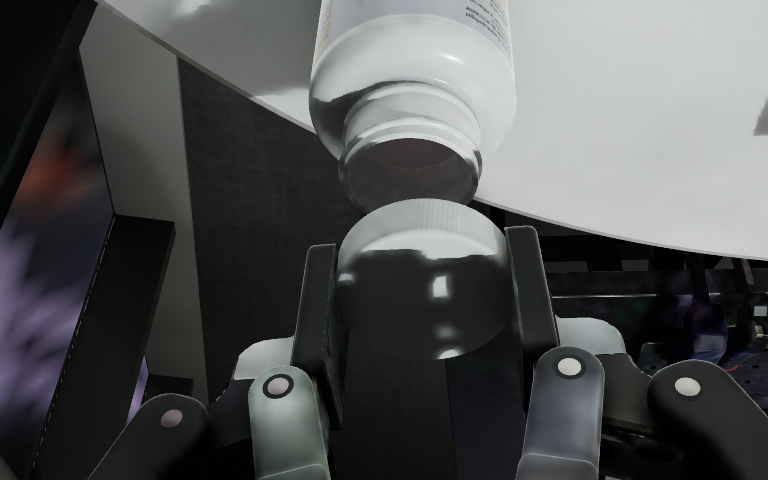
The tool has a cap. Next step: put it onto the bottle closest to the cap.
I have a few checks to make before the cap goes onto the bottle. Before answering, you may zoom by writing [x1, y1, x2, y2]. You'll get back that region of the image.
[260, 10, 600, 350]
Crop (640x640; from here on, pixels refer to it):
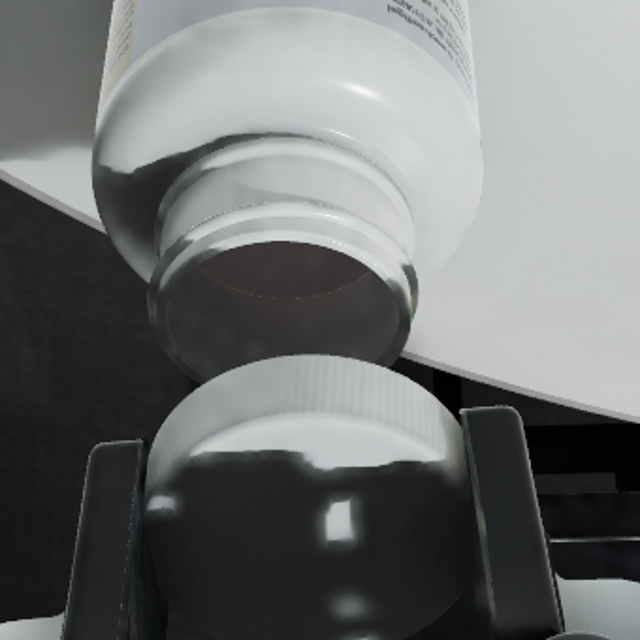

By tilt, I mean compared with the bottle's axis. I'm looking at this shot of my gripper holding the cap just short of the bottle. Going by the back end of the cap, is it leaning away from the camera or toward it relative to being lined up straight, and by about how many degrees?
Toward the camera, 12°

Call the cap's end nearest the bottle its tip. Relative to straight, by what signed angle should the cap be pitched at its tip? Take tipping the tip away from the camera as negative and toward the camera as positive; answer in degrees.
+12°

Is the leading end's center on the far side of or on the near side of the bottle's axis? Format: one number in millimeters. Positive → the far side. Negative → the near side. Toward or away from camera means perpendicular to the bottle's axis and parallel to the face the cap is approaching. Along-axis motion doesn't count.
-1.2

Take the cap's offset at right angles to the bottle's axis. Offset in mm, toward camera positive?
1.2 mm
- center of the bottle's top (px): (282, 325)
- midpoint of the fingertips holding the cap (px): (309, 475)
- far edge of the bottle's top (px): (282, 407)
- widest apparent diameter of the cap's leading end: 329 px
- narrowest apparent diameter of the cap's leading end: 244 px
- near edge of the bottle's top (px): (283, 231)
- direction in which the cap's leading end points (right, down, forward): [0.04, -0.64, 0.76]
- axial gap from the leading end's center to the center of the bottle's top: 27.4 mm
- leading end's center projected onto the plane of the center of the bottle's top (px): (311, 320)
